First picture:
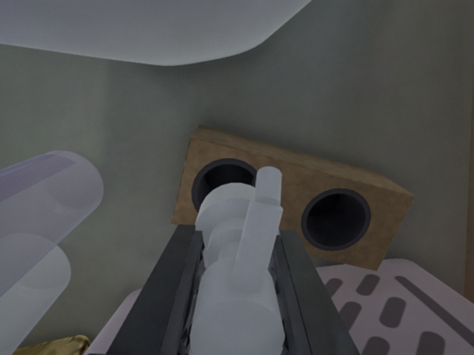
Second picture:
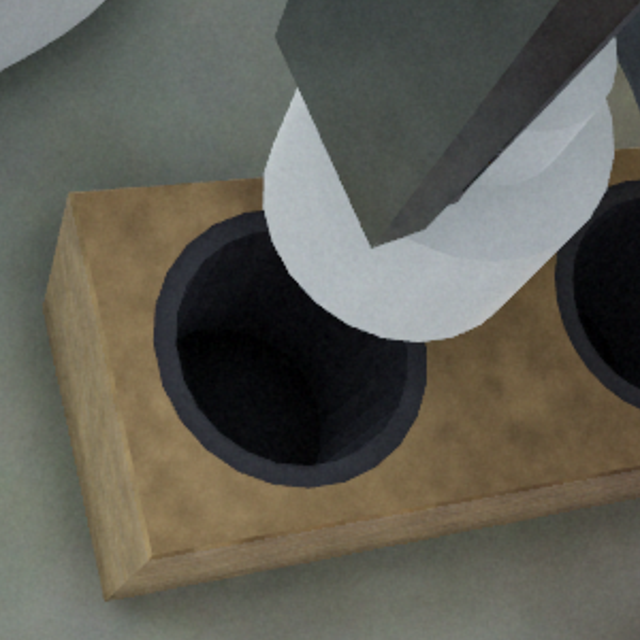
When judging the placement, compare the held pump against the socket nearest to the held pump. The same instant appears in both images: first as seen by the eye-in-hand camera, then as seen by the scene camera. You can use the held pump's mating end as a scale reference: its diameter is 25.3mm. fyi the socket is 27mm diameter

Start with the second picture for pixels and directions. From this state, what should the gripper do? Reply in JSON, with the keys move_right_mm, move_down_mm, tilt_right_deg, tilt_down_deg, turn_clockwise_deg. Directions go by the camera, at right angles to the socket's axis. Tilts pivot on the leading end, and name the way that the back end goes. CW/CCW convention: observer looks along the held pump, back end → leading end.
{"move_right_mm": -1.5, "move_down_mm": 3.2, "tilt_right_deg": 3, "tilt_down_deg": 5, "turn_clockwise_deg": 0}
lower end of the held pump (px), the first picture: (235, 217)
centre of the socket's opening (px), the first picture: (228, 194)
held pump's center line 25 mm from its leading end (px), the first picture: (237, 254)
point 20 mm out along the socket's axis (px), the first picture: (227, 215)
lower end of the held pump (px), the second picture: (397, 213)
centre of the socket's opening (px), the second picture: (295, 346)
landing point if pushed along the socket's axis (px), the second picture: (308, 320)
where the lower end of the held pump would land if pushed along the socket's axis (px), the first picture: (235, 189)
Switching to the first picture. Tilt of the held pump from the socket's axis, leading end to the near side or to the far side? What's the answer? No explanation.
far side
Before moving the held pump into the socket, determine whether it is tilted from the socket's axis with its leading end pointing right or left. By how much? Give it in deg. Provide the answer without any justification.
0°
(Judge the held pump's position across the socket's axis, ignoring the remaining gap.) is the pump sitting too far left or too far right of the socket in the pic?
too far right
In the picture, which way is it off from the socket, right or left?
right
